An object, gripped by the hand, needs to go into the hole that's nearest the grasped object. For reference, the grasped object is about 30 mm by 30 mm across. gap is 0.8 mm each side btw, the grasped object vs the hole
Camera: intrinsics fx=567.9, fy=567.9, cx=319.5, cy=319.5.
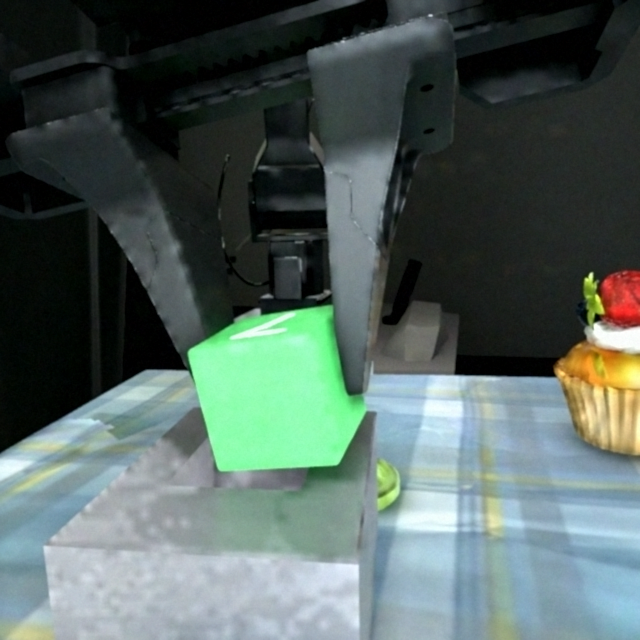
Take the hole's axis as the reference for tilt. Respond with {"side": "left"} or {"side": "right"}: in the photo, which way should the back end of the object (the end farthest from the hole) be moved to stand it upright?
{"side": "right"}

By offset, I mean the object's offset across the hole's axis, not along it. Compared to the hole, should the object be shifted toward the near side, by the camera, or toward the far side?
Toward the far side, 3 mm.

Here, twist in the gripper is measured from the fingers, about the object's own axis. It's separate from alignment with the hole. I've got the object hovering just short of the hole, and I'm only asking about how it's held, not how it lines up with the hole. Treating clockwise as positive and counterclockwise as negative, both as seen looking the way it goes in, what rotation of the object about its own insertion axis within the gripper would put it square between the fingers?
-8°

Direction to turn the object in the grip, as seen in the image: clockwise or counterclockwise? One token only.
counterclockwise

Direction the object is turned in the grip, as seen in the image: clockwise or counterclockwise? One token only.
clockwise

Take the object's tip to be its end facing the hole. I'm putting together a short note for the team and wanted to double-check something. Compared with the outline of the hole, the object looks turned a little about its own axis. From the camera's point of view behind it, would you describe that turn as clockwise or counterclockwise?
Clockwise

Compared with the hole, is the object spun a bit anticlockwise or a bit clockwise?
clockwise

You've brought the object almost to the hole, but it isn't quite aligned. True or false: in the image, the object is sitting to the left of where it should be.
False

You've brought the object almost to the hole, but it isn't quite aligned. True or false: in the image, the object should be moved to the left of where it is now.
True
